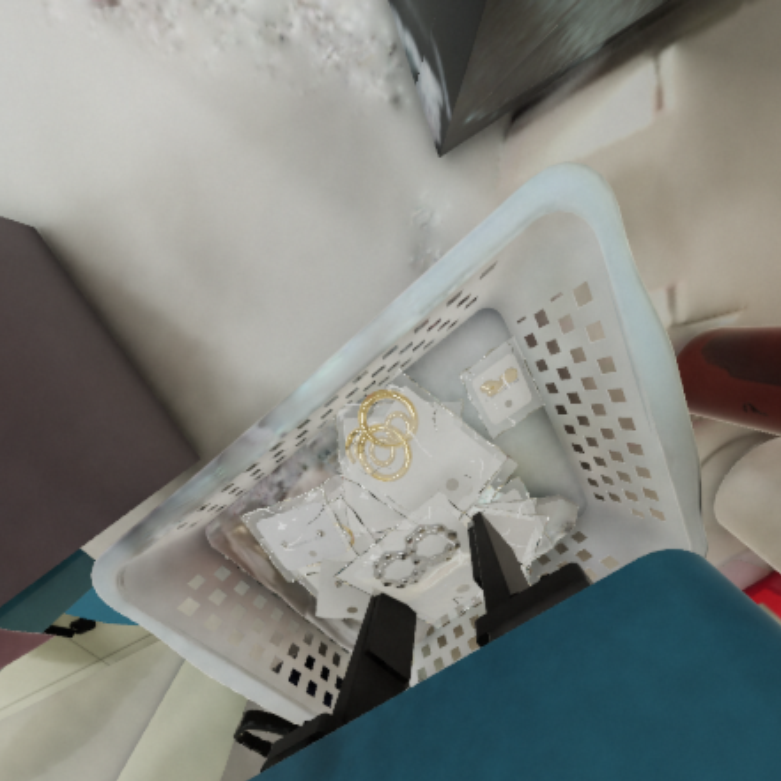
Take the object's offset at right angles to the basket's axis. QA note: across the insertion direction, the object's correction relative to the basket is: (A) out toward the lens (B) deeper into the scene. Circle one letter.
B

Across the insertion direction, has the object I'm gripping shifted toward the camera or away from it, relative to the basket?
It has shifted toward the camera.

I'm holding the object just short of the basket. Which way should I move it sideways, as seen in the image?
Left.

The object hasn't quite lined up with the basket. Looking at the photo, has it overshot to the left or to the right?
It has overshot to the right.

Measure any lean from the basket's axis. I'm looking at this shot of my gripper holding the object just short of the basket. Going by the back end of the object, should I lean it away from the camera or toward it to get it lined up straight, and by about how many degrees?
Toward the camera, 16°
